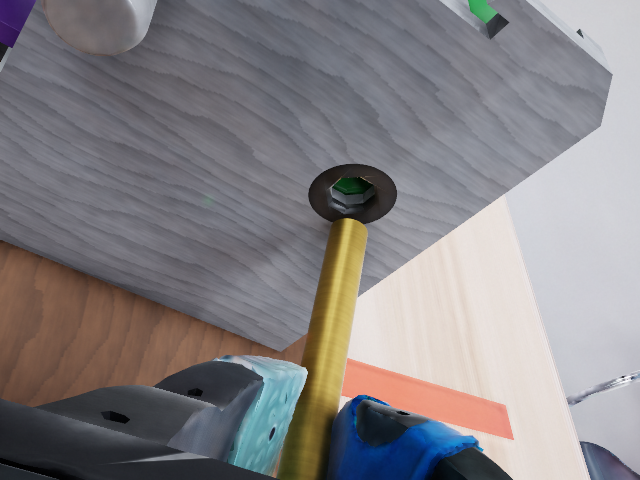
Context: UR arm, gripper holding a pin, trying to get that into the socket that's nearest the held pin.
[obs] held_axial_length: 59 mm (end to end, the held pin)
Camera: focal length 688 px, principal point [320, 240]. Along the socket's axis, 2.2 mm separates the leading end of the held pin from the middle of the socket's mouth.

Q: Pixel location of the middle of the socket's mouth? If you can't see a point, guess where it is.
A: [352, 195]

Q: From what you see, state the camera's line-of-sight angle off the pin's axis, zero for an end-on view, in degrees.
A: 48°

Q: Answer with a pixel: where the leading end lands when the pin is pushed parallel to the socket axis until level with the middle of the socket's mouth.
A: [349, 221]

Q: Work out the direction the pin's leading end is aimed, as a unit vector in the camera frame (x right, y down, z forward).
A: [0.17, -0.74, 0.65]

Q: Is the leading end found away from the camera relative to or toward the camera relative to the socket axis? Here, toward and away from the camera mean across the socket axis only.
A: away

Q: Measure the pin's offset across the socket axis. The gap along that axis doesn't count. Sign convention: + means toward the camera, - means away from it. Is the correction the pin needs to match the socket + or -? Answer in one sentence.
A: The correction is +.

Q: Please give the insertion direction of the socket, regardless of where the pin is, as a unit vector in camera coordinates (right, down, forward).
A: [0.04, -0.76, 0.65]

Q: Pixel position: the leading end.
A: [349, 229]
